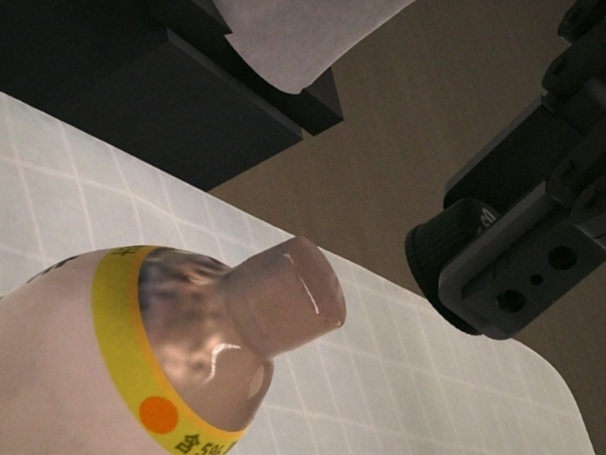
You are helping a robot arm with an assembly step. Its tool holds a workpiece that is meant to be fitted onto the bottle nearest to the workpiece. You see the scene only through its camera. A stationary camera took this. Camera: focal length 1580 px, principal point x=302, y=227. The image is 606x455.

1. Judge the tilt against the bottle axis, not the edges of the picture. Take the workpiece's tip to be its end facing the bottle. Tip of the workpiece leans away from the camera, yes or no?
Yes
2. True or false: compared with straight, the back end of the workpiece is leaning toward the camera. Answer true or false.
true
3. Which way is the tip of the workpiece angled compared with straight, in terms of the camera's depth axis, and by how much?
Away from the camera, 6°
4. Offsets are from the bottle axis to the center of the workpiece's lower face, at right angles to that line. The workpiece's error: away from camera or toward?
Away from the camera.
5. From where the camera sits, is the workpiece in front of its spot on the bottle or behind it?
behind
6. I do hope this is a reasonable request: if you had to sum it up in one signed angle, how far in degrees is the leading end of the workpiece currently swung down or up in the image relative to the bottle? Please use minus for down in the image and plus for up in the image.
-9°
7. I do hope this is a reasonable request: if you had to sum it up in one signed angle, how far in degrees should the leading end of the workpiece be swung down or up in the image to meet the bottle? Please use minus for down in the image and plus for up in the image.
+9°
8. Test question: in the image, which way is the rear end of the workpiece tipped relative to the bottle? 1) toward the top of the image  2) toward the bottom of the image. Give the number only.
1
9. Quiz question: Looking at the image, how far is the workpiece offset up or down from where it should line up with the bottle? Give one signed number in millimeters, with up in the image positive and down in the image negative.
-13.8 mm
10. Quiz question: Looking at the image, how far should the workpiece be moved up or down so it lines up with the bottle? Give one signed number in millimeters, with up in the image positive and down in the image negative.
+13.8 mm
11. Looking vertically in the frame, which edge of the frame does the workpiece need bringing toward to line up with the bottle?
The top edge
